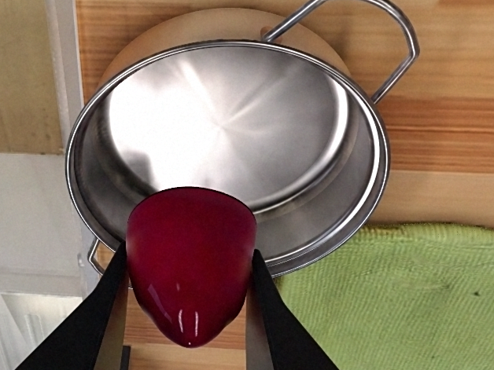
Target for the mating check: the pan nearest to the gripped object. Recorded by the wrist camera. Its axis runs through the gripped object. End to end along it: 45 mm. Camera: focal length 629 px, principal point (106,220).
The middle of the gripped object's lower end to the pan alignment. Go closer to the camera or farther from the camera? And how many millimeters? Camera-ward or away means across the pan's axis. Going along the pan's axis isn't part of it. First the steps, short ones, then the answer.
Leading end at (191,229), pan at (219,185)
Gap along the axis ≈ 2.3 mm
Pushed straight in, it lands at (191,224)
Its miss has a component of 40.0 px farther from the camera
Scale that way ≈ 2.23 px/mm
Offset = 40.0 / 2.23 = 17.9 mm
=> closer, 17.9 mm
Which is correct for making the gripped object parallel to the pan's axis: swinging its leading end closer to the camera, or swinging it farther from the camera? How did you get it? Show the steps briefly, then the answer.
If it were straight, the gripped object would be seen about 46° from end-on
It's seen about 48° from end-on
Its rear end leans 48 - 46 = 2° farther from the camera, so its leading end points closer to the camera
=> farther
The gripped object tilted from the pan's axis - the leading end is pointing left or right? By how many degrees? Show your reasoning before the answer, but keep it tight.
Leading end at (191,229)
30 mm back along its center line: (187,304)
If it were straight, that would be at (188,302)
The difference has a component of 1.1 px left
At about 3.37 px/mm, that's 1.1 / 3.37 = 0.3 mm
Its rear end leans asin(0.3 / 30) = 1° that way, so its leading end points right
=> right, 1°
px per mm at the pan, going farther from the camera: 2.4
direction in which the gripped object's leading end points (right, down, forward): [0.13, -0.74, 0.66]
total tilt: 2°
